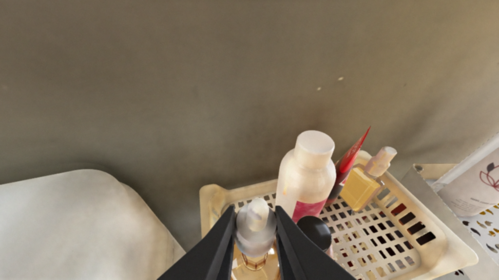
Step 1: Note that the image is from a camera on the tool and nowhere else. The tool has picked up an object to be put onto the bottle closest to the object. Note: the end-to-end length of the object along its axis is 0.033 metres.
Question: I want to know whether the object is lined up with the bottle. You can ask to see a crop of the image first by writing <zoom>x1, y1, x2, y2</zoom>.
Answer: <zoom>210, 180, 310, 280</zoom>
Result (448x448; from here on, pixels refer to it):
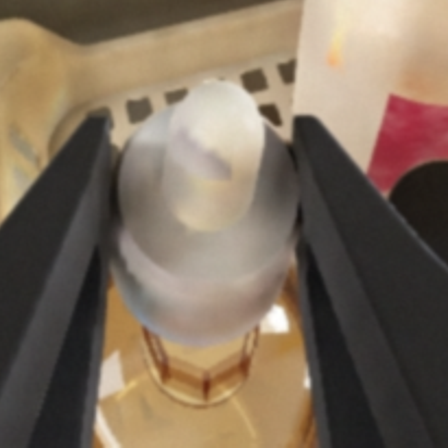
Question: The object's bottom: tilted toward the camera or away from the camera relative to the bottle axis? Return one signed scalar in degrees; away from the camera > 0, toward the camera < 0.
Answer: 1
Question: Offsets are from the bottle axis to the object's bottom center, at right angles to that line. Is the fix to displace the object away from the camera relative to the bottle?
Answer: Yes
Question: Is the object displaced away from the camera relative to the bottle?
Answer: No
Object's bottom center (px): (198, 241)
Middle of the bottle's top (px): (200, 308)
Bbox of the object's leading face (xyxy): [108, 152, 289, 347]
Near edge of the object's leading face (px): (199, 347)
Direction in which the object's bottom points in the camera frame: [0.02, 0.74, 0.67]
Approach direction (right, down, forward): [0.02, 0.75, 0.66]
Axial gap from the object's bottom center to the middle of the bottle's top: 32 mm
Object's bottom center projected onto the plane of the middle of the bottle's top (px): (199, 319)
